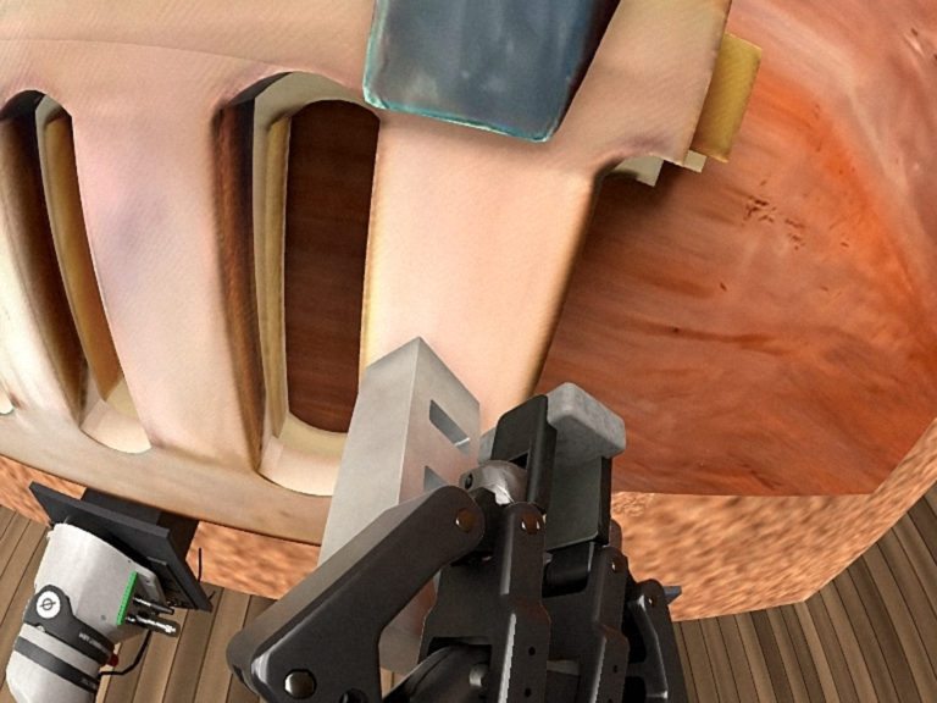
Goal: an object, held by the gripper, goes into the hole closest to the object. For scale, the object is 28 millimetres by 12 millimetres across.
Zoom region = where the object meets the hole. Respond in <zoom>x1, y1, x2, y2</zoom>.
<zoom>350, 350, 650, 650</zoom>
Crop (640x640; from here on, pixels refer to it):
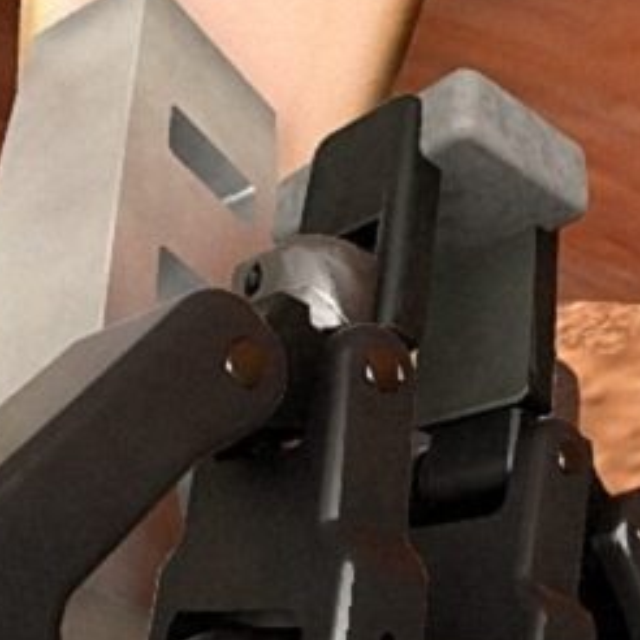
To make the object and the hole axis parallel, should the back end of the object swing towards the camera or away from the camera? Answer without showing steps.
Away
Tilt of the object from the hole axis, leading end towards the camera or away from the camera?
Away
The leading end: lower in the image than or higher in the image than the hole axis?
Higher
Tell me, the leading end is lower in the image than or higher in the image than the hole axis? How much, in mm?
Higher, 2.6 mm
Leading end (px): (332, 248)
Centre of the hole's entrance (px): (209, 316)
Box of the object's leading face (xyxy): [263, 182, 393, 310]
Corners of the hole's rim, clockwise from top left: (159, 241), (257, 325), (257, 385), (155, 304)
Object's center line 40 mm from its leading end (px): (523, 144)
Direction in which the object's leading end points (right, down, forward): [-0.61, 0.50, 0.61]
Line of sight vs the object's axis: 49°
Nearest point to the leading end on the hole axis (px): (339, 262)
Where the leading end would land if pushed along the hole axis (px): (203, 302)
